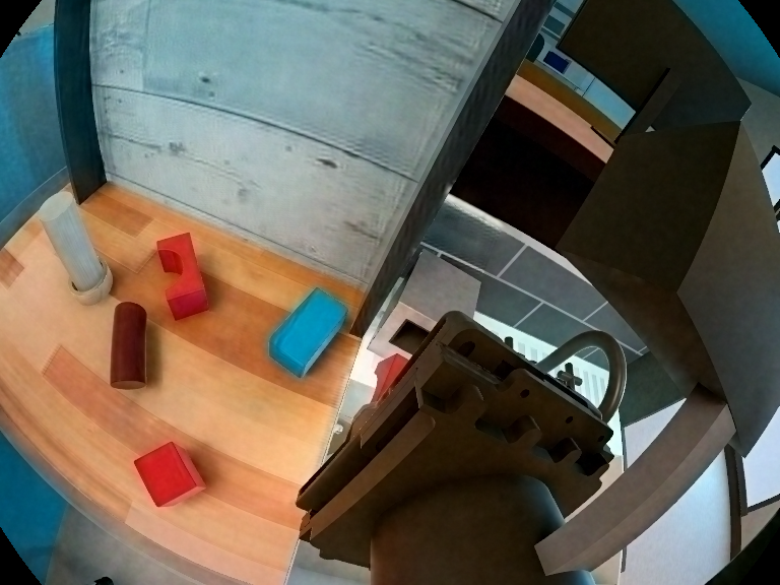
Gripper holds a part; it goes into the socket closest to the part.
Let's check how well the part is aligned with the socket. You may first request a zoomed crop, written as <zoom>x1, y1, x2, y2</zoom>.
<zoom>330, 280, 460, 410</zoom>
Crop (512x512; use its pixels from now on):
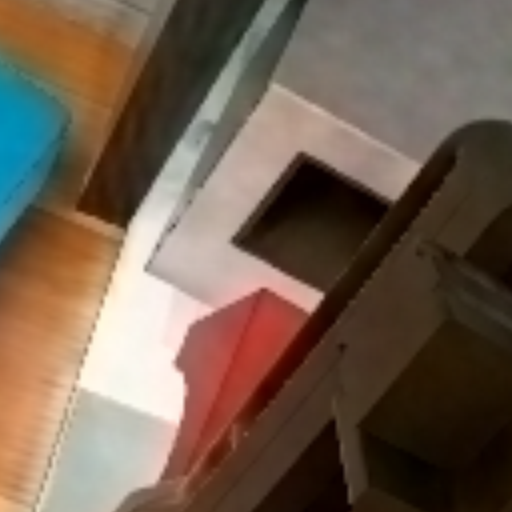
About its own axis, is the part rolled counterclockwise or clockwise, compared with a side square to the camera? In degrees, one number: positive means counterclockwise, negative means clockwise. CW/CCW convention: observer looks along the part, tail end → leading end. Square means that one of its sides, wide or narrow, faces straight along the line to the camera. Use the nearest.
-22
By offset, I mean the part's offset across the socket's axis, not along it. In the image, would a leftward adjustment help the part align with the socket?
No
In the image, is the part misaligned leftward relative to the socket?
Yes
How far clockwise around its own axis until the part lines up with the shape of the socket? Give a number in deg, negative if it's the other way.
-9
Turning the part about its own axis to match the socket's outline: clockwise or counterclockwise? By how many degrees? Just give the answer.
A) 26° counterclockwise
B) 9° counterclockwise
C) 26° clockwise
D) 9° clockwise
B
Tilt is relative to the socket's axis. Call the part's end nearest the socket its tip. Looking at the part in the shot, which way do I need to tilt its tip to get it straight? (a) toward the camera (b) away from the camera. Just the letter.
b
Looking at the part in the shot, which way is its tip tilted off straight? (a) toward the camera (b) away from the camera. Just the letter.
a
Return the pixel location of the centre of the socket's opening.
(349, 246)
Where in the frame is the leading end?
(300, 345)
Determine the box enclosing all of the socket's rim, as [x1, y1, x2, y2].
[239, 159, 468, 322]
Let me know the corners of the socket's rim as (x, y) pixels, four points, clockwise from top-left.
(305, 159), (468, 249), (387, 322), (239, 243)
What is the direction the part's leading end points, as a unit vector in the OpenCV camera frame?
[0.36, -0.76, 0.54]
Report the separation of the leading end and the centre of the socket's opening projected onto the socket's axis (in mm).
22.3 mm
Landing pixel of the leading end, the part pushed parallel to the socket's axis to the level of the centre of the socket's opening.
(339, 244)
